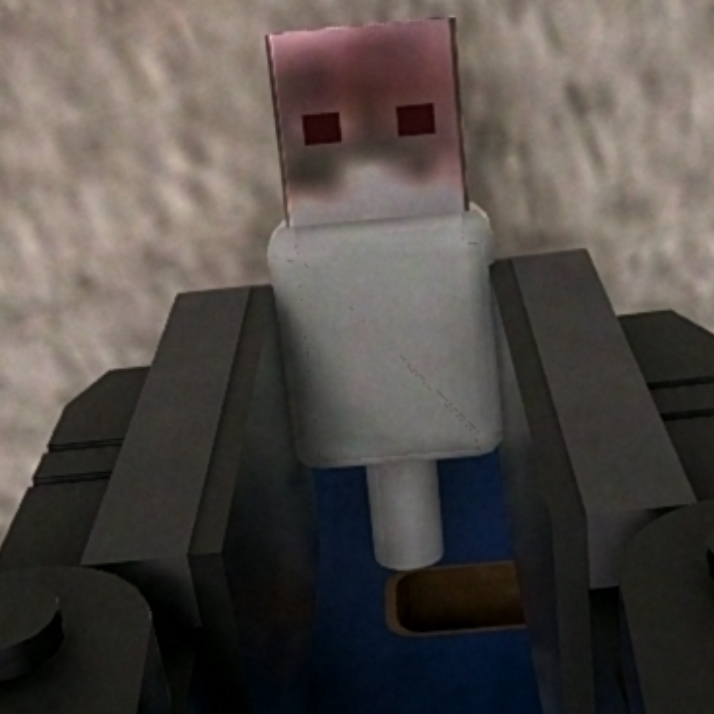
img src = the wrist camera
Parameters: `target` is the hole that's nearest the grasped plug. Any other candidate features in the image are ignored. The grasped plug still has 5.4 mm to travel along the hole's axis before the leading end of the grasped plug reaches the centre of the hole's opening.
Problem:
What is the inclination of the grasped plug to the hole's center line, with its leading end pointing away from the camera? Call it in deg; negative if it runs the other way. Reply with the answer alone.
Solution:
-13
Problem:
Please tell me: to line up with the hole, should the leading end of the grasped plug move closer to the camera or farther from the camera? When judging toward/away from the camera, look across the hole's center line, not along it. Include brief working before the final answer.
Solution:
Leading end at (409, 558), hole at (499, 594)
Gap along the axis ≈ 5.4 mm
Pushed straight in, it lands at (415, 618)
Its miss has a component of 17.0 px closer to the camera
Scale that way ≈ 8.11 px/mm
Offset = 17.0 / 8.11 = 2.1 mm
=> farther
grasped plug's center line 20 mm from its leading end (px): (384, 285)
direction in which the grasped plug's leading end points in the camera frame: [0.09, 0.94, 0.33]
